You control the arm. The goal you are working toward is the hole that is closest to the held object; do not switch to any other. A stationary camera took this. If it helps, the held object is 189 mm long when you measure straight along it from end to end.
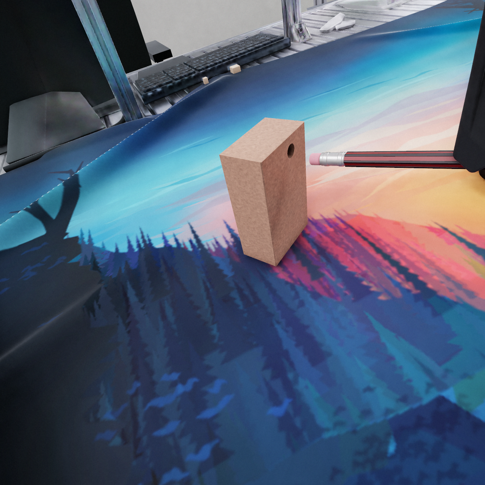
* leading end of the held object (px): x=311, y=159
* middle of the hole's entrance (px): x=290, y=150
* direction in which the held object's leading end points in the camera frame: [-0.77, -0.17, 0.61]
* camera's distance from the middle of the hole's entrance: 20.5 cm
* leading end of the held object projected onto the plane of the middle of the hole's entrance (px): x=289, y=155
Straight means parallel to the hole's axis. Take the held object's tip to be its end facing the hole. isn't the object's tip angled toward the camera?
no
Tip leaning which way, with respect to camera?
Away from the camera.
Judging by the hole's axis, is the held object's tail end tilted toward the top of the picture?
yes
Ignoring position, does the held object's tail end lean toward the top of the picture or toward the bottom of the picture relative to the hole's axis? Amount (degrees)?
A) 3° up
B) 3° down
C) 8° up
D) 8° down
C
